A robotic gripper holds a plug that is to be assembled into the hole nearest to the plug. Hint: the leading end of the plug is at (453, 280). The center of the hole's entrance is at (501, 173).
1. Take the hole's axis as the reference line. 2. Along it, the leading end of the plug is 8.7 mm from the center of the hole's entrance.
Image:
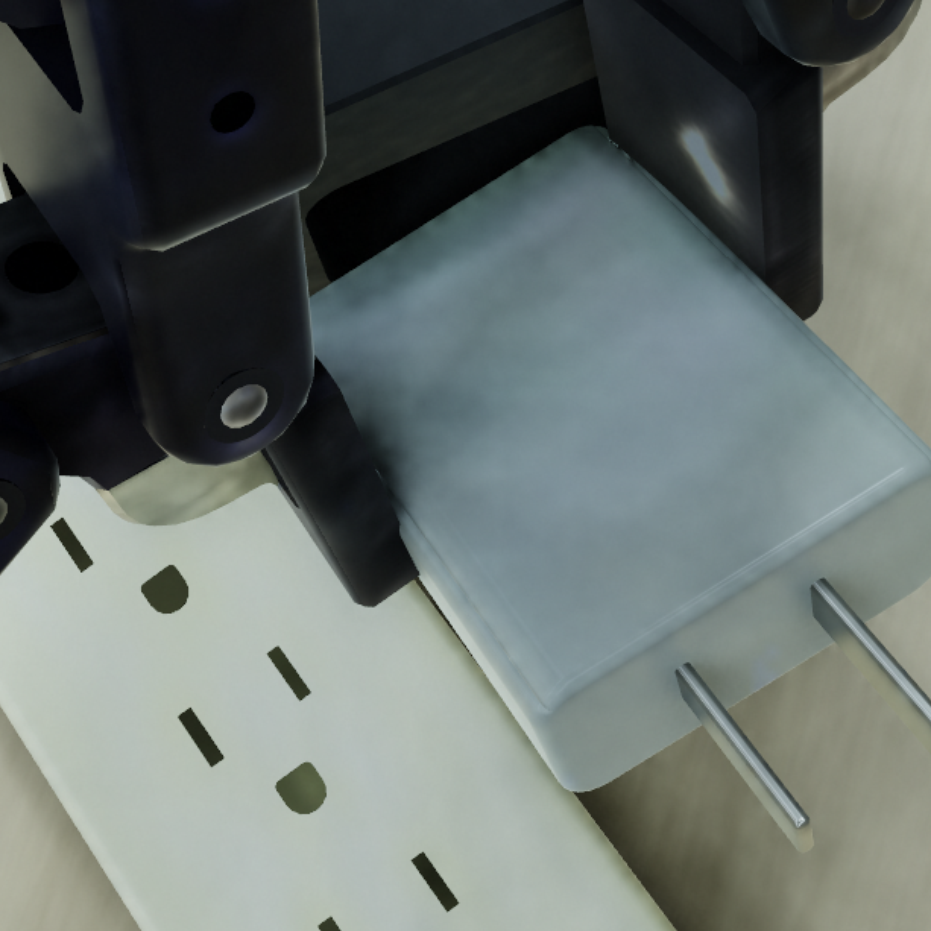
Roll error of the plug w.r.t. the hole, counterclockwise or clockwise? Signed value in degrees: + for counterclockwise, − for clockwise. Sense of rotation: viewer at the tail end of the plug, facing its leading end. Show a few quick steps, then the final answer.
Across its leading end, its midline runs from (290, 384) to (617, 176)
Matched to the hole, that would run from (289, 383) to (618, 178)
So it's rolled about 1° counterclockwise
Answer: 1
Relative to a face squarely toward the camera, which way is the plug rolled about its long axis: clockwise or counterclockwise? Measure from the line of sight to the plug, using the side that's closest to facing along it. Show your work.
Across its leading end, its midline runs from (290, 384) to (617, 176)
Square to the camera, that would run from (303, 400) to (609, 156)
So it's rolled about 10° clockwise
Answer: Clockwise
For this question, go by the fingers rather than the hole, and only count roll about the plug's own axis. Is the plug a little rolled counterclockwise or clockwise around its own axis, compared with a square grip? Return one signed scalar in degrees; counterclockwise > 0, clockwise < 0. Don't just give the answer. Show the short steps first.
Across its leading end, its midline runs from (290, 384) to (617, 176)
Square in the fingers, that would run from (289, 382) to (618, 178)
So it's rolled about 1° counterclockwise
Answer: 1
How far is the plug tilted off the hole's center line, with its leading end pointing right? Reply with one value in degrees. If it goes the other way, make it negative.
-12
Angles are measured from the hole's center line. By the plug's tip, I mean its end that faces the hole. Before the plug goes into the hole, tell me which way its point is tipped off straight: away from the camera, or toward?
Away
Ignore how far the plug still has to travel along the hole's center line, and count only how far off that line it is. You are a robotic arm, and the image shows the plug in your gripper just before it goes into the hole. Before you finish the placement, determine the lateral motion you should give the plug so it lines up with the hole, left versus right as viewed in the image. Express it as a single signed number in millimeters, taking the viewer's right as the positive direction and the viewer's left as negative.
+8.5 mm
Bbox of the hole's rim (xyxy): [308, 47, 692, 283]
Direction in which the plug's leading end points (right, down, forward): [-0.42, -0.69, 0.59]
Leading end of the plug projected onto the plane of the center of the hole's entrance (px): (421, 206)
